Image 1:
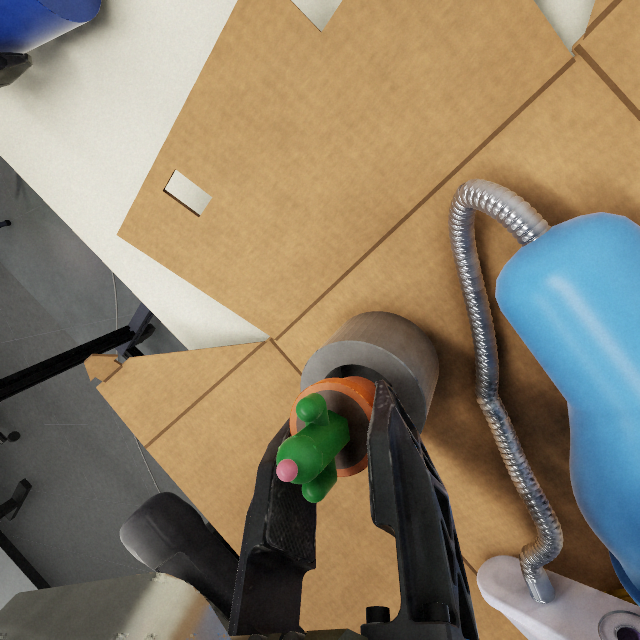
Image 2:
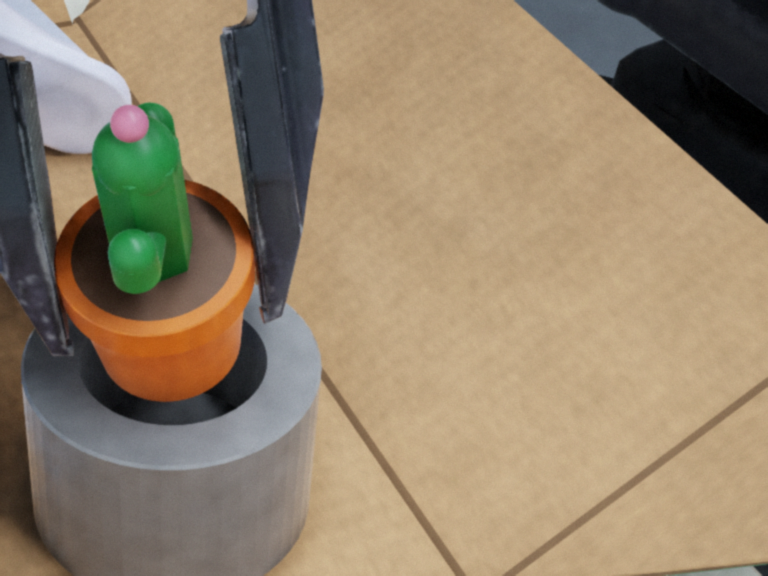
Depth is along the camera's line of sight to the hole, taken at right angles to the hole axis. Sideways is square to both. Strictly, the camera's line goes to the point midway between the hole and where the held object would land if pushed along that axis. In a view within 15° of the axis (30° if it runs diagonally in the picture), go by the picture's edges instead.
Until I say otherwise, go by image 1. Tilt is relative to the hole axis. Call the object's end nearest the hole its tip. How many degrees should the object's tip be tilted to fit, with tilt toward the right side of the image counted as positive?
-7°
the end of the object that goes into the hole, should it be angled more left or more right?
left
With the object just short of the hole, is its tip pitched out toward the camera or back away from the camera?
Back away from the camera
